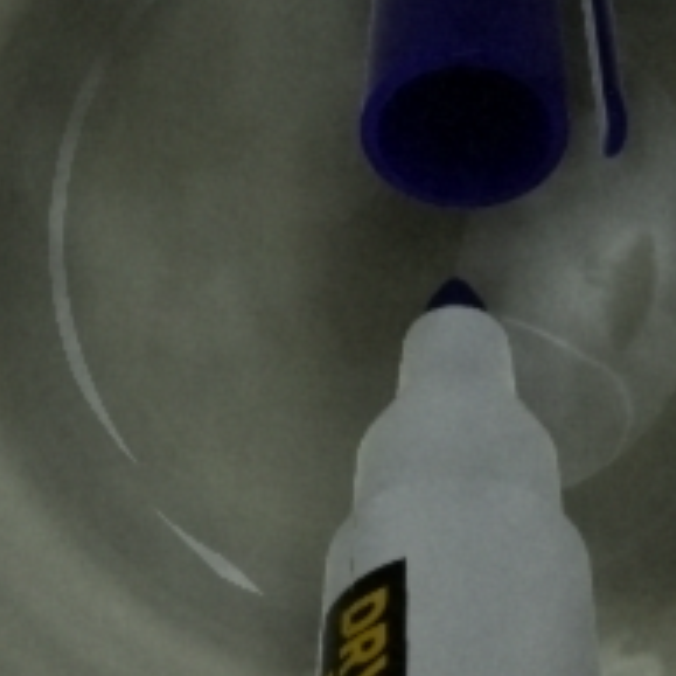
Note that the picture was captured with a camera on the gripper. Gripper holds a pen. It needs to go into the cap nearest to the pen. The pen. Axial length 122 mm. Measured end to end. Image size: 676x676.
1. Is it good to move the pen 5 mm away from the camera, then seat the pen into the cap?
No. That move goes the wrong way. Tilt the pen's rear end 11.0° away from the camera, pivoting on its leading end. Shift the pen 5 mm toward the camera. Then push it straight in.
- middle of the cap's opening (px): (464, 135)
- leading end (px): (455, 285)
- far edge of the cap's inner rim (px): (462, 199)
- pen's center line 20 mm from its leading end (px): (456, 472)
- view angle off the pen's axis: 35.2°
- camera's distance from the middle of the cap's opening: 11.7 cm
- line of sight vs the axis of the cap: 40.7°
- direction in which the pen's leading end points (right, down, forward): [0.04, -0.54, 0.84]
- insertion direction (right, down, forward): [0.05, -0.69, 0.72]
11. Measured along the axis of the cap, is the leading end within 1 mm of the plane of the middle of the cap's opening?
no
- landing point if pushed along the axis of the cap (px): (457, 185)
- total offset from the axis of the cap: 5 mm
